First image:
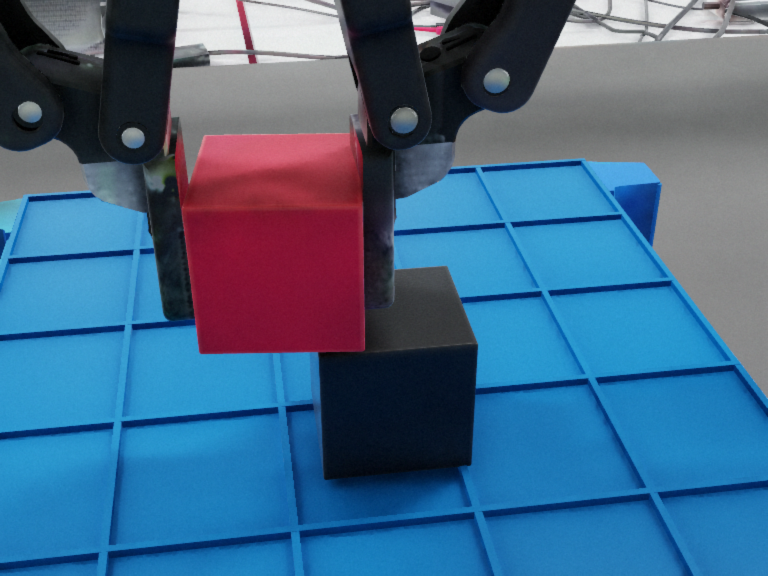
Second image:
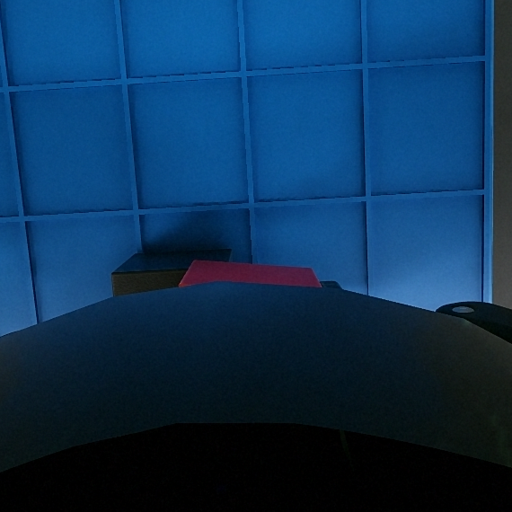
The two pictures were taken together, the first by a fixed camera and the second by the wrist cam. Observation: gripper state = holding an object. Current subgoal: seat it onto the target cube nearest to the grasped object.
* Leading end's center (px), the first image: [286, 308]
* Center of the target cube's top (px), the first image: [387, 307]
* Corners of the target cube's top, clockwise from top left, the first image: [304, 274], [448, 264], [479, 344], [318, 357]
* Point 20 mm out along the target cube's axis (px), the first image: [387, 230]
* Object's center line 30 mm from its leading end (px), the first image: [279, 188]
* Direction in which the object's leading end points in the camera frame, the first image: [0.00, 0.85, 0.53]
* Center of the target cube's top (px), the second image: [173, 326]
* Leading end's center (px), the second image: [248, 321]
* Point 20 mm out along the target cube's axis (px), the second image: [162, 347]
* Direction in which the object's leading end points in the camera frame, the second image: [0.02, -0.15, 0.99]
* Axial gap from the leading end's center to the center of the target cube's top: 2.6 mm
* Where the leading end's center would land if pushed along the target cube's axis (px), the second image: [249, 318]
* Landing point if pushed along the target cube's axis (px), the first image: [287, 318]
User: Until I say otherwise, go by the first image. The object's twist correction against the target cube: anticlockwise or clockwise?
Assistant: The twist correction is anticlockwise.
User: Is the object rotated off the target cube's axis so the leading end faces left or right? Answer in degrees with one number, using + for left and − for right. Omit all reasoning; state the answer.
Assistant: 0
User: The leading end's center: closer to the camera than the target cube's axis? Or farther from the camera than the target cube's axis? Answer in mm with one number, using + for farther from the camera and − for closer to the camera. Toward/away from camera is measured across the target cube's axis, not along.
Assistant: -3.3
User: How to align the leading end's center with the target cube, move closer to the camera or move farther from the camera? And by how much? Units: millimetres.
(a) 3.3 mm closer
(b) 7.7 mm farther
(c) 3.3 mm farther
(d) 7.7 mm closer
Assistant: c
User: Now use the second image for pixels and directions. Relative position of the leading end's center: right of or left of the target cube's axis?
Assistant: Right
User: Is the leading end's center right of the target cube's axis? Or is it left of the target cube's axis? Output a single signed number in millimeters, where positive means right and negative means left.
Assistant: 21.6
